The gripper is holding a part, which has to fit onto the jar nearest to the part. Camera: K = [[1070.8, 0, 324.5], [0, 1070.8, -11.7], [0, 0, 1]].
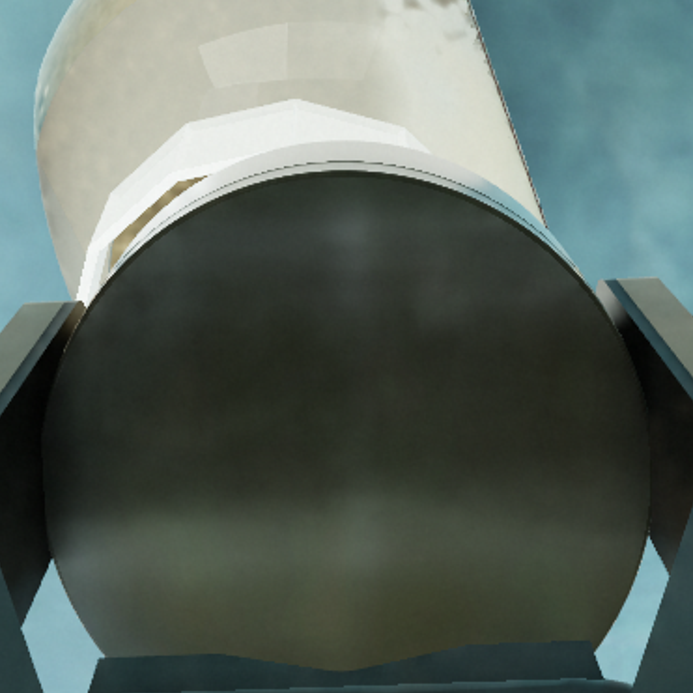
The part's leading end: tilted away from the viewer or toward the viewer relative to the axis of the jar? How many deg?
16.0° away
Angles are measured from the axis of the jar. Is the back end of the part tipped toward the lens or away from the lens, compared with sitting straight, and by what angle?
Toward the lens, 16.0°
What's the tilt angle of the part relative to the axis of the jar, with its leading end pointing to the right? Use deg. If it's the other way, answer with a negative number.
0.4
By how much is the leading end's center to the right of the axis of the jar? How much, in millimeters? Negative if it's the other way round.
7.1
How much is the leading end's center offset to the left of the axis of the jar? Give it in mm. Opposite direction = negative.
-7.1
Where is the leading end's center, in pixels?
(344, 407)
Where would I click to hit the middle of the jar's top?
(290, 349)
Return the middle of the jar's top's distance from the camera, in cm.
14.7 cm
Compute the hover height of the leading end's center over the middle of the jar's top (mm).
10.7
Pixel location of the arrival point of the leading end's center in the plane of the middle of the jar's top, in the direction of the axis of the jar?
(344, 350)
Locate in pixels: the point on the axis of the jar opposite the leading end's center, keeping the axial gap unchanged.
(286, 405)
